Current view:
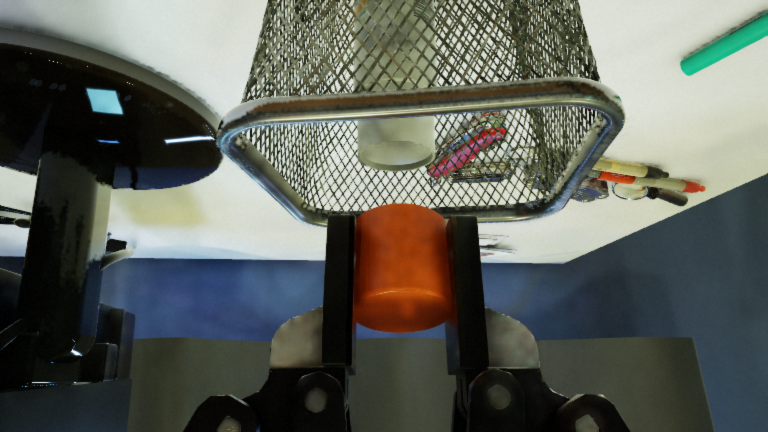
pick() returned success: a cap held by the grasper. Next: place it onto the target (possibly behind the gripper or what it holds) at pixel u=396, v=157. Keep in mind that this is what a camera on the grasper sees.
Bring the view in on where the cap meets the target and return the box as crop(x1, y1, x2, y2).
crop(180, 50, 510, 380)
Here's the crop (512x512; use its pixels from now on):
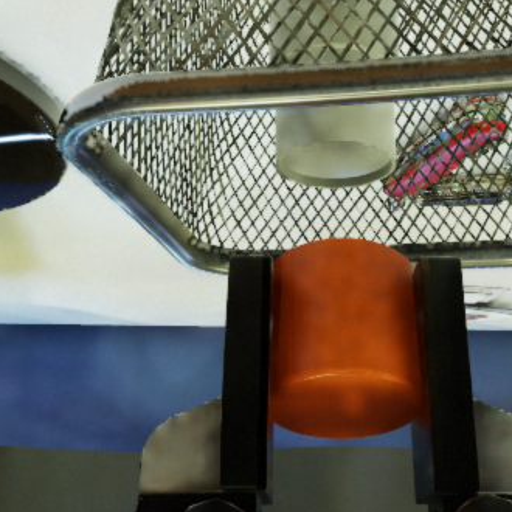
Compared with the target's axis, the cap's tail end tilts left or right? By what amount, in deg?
Right, 1°
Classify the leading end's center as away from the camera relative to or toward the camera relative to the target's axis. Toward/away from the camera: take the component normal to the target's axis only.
Toward
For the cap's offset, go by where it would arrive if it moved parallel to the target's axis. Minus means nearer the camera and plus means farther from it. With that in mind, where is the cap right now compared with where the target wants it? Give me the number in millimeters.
-5.3 mm
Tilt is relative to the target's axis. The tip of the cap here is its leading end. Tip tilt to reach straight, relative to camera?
18° toward the camera.
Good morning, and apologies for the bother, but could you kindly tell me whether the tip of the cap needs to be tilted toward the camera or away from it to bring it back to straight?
Toward
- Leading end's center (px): (340, 281)
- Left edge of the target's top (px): (274, 167)
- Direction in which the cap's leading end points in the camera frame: [-0.01, -0.82, 0.57]
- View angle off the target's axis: 67°
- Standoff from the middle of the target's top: 24.8 mm
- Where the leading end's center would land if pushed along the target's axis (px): (338, 155)
